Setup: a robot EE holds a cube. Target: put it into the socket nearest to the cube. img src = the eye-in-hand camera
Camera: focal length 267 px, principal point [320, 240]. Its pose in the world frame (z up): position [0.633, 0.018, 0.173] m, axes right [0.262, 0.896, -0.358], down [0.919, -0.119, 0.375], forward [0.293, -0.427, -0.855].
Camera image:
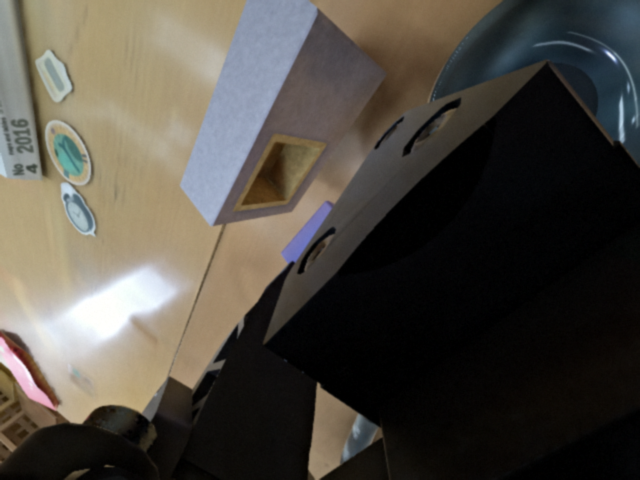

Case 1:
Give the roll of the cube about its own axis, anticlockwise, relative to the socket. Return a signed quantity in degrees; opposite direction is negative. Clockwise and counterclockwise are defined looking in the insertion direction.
-12.9

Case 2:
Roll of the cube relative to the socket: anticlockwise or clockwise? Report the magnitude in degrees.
clockwise, 12.9°
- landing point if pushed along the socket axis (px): [281, 188]
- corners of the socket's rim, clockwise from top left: [275, 141], [320, 148], [286, 200], [240, 205]

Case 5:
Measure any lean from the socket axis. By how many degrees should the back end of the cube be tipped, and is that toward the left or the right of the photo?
1.8°, toward the right.

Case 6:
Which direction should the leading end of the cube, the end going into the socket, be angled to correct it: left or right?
left
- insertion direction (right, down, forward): [-0.64, -0.73, 0.25]
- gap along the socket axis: 27.6 mm
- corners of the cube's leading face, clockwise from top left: [325, 198], [355, 212], [315, 255], [279, 253]

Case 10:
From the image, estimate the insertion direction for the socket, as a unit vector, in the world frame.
[-0.76, -0.59, -0.25]
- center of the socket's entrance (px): [281, 176]

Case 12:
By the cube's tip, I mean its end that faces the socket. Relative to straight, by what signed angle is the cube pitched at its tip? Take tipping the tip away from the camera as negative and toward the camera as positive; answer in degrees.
-10.6°

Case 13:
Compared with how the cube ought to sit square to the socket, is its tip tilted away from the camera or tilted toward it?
Away from the camera

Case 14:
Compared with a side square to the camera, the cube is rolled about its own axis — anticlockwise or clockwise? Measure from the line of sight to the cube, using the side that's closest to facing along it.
anticlockwise

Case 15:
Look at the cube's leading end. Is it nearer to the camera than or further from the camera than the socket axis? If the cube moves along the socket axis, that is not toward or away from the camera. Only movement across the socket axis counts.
further

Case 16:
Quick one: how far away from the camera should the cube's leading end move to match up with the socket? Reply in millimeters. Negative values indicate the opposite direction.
-8.1
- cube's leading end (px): [319, 231]

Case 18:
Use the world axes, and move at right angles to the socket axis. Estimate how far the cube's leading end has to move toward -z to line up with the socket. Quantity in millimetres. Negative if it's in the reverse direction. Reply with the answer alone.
-5.0

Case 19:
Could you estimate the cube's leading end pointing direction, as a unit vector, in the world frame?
[-0.68, -0.61, -0.42]
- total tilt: 10.7°
